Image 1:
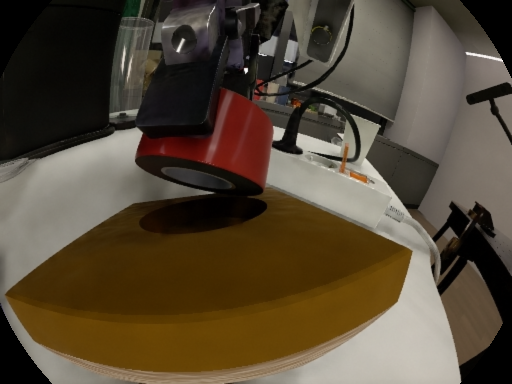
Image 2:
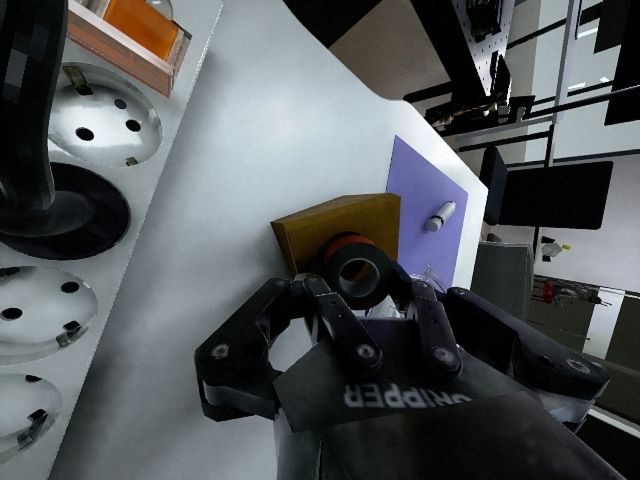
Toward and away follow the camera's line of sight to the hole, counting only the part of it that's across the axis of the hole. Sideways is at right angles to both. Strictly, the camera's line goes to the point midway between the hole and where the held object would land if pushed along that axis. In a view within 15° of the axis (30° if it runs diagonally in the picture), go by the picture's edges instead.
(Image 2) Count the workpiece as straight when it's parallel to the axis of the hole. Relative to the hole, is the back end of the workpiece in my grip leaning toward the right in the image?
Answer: No

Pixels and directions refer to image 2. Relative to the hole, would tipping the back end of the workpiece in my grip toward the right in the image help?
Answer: Yes

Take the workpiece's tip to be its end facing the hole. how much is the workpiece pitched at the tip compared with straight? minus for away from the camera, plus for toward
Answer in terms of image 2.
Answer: -25°

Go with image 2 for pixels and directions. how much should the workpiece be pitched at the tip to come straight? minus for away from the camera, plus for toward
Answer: +25°

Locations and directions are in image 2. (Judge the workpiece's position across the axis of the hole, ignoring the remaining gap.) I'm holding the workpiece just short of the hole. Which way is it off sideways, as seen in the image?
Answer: Right.
